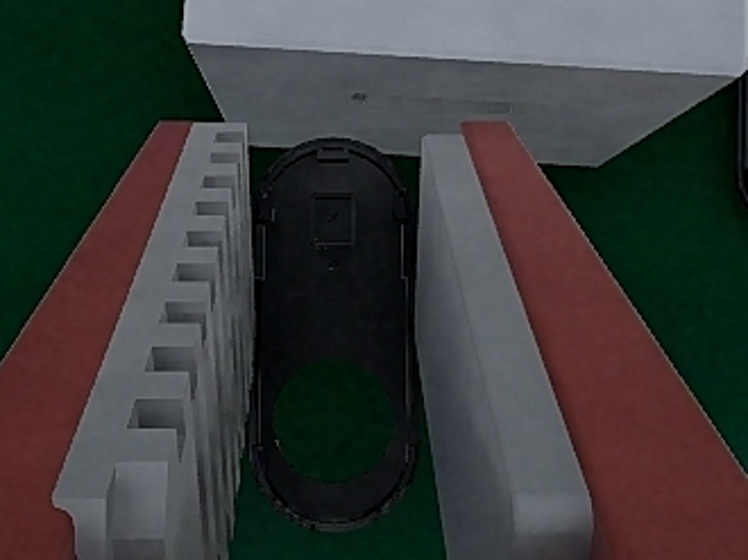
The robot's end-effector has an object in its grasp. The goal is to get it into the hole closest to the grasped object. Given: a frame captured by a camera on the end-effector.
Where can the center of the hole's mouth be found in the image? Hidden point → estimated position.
(430, 104)

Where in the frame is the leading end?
(332, 136)

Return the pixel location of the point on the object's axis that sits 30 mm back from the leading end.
(333, 498)

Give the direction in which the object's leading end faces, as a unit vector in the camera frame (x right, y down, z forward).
[0.00, -0.99, 0.10]

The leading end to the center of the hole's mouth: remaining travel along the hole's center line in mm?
5 mm

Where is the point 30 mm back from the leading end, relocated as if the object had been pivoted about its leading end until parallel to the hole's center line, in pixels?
(310, 499)

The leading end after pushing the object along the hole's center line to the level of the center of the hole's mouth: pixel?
(336, 77)

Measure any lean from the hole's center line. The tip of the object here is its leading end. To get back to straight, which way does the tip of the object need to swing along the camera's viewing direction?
Away from the camera

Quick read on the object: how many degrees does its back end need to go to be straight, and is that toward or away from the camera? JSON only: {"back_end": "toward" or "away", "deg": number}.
{"back_end": "toward", "deg": 2}

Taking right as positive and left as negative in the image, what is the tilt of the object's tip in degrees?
-4°

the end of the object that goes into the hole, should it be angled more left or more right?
right

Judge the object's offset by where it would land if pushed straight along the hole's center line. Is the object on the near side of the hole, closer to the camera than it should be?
Yes
